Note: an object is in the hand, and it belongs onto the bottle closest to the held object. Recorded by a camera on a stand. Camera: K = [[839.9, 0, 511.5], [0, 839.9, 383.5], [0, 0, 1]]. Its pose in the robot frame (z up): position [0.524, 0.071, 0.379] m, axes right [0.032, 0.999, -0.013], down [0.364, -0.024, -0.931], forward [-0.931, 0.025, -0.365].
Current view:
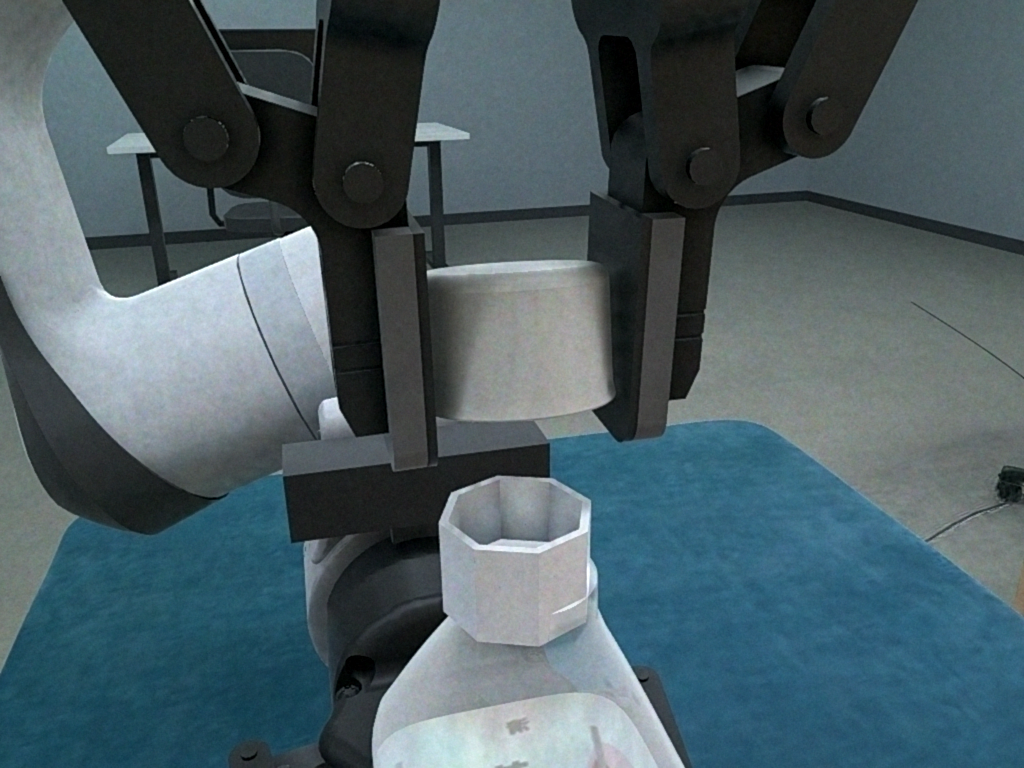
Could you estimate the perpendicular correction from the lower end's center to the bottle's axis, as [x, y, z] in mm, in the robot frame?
[3.1, -0.3, 0.0]

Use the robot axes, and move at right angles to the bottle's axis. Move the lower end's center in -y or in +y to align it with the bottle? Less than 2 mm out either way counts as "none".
none

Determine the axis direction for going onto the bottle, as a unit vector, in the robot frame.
[0.00, 0.00, -1.00]

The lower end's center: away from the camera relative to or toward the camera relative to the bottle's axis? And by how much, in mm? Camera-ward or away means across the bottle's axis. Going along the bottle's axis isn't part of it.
Away, 3.2 mm

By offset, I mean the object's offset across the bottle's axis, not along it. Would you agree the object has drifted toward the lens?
No

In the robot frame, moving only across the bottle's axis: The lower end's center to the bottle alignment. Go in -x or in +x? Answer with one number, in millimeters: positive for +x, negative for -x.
+3.1

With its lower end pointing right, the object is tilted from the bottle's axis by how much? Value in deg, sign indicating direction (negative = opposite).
+3

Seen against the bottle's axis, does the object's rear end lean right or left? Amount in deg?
Left, 3 deg

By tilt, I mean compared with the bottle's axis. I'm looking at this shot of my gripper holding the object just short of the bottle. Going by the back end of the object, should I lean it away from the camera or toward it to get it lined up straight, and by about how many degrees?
Toward the camera, 10°
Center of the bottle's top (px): (516,510)
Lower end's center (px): (516,398)
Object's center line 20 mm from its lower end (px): (509,275)
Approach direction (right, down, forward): [0.01, 0.93, 0.36]
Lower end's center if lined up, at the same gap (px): (515,405)
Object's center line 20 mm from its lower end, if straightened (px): (515,279)
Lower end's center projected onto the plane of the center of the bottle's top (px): (517,501)
